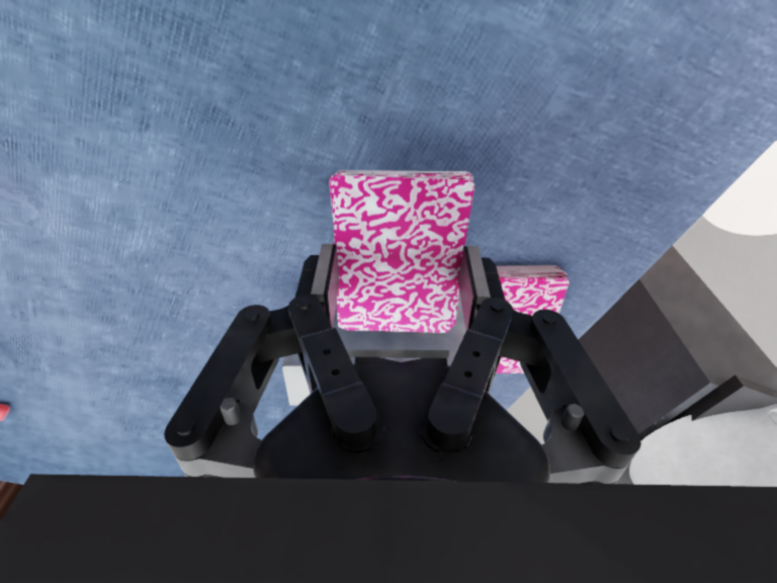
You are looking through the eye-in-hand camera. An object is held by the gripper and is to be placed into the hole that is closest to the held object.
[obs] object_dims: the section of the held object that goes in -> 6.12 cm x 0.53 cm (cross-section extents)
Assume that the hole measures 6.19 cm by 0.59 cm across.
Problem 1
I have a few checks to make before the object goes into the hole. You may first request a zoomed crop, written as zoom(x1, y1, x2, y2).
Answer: zoom(260, 150, 550, 440)
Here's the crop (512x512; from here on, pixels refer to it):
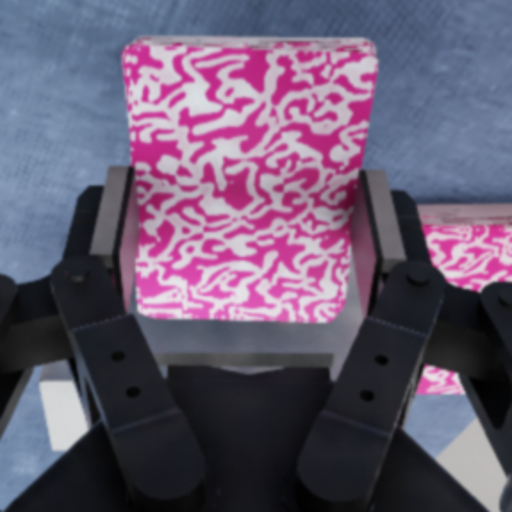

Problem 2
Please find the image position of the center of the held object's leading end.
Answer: (241, 316)

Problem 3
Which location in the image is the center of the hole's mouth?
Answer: (240, 359)

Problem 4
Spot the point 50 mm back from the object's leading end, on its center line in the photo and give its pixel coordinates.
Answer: (245, 179)

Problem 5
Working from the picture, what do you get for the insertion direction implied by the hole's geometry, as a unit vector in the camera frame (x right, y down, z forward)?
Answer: [-0.02, 0.77, 0.64]

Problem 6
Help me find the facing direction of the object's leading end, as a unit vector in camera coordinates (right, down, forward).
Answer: [-0.01, 0.76, 0.65]

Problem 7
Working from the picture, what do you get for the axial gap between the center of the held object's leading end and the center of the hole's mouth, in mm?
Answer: 19.7 mm

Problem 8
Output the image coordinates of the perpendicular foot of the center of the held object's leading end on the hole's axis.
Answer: (242, 315)

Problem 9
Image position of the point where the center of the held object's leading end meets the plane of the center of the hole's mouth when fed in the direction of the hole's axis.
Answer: (239, 361)

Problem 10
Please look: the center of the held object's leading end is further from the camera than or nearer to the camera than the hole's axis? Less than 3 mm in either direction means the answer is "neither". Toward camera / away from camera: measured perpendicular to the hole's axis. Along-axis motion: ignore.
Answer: neither

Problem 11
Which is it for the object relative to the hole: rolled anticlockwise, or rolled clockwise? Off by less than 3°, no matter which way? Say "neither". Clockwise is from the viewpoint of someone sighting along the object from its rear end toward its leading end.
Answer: neither

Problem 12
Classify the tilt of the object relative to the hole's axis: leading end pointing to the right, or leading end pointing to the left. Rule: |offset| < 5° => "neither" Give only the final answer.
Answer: neither

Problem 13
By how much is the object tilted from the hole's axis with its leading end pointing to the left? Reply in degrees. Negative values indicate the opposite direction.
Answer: -1

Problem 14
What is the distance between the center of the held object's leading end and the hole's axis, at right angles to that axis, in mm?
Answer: 0.5 mm
